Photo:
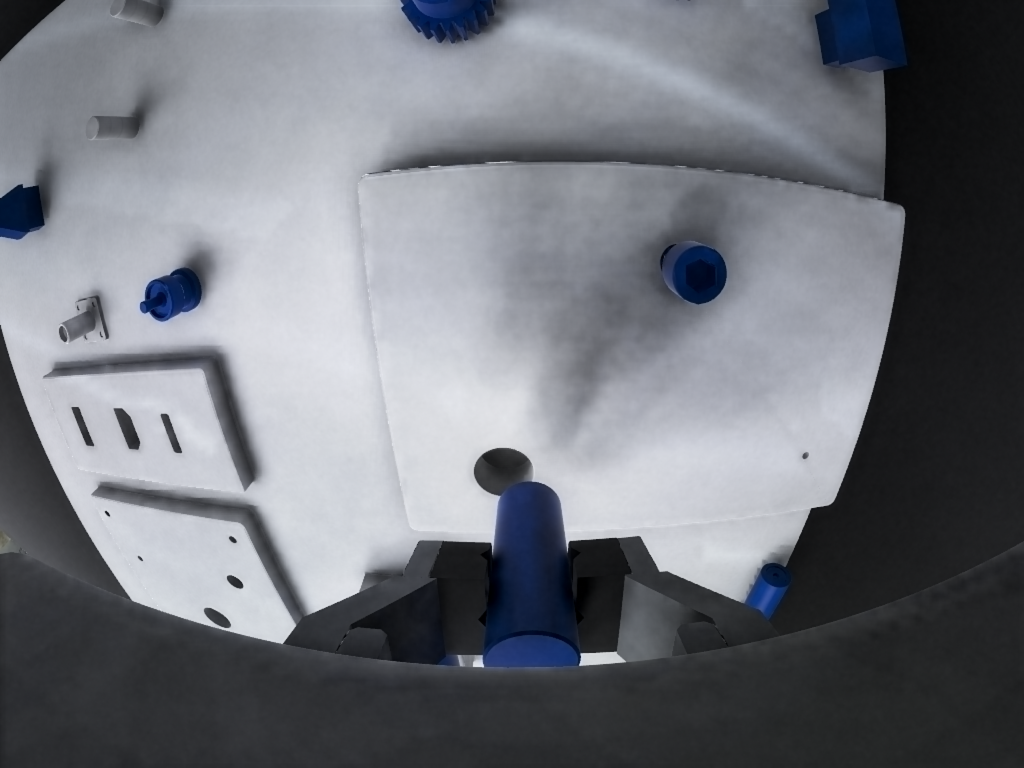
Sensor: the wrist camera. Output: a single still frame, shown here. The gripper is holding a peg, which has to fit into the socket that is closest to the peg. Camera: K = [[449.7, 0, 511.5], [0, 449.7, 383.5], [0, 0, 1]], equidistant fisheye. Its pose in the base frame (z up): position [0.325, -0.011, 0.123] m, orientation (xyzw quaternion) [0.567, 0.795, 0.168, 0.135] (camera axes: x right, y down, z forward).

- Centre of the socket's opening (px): x=504, y=473
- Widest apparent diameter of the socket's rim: 60 px
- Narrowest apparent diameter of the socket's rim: 48 px
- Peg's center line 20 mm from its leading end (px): x=530, y=557
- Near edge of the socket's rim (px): x=504, y=448
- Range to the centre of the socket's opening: 12.8 cm
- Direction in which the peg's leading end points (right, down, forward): [0.02, -0.29, 0.96]
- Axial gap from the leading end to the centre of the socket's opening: 16.1 mm
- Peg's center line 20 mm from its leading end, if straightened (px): x=529, y=566
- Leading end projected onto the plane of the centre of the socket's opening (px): x=528, y=470
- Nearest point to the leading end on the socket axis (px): x=501, y=510

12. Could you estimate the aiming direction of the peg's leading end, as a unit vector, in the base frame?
[0.13, 0.04, -0.99]

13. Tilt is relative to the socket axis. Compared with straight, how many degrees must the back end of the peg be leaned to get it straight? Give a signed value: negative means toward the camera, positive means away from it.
+8°

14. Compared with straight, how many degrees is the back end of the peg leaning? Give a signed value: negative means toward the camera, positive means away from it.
-8°

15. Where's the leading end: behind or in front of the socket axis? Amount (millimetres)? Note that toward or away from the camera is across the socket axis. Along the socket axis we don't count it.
In front, 1.0 mm

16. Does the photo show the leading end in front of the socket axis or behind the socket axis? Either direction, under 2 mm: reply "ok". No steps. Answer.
ok

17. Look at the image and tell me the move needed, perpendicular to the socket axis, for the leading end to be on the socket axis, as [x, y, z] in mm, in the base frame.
[3.1, -6.3, 0.0]

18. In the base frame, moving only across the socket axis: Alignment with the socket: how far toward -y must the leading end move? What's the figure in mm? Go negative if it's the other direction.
6.3
